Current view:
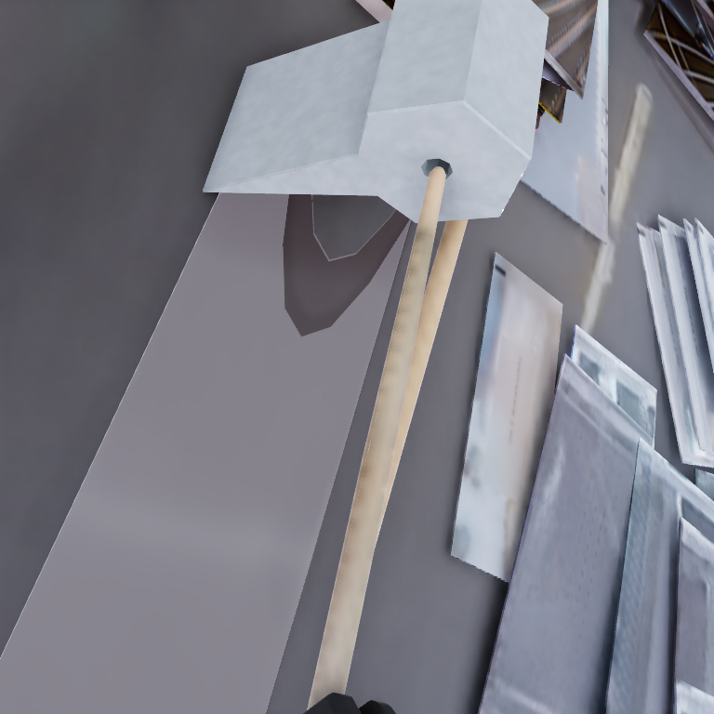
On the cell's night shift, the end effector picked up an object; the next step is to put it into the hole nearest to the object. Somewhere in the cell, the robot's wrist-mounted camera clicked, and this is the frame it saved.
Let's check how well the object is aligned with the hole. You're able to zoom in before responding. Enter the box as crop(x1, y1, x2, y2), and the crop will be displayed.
crop(340, 90, 550, 300)
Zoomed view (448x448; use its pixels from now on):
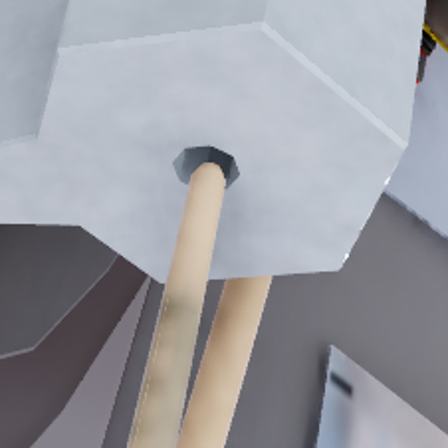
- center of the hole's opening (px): (206, 168)
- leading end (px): (210, 168)
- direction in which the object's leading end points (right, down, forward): [0.21, -0.91, 0.35]
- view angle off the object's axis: 56°
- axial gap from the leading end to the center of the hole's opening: 2 mm
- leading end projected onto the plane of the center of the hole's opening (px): (213, 152)
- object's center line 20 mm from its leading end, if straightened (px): (177, 344)
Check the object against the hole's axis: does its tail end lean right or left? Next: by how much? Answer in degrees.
left, 1°
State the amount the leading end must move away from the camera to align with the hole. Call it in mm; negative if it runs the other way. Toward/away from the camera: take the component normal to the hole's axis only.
2
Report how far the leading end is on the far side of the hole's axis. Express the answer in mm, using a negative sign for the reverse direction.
-2
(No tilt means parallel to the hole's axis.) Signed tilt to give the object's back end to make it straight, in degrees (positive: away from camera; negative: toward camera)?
-8°
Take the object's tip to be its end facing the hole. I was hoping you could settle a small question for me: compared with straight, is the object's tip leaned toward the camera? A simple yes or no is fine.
Yes
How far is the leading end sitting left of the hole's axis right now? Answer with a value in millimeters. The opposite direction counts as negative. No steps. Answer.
0
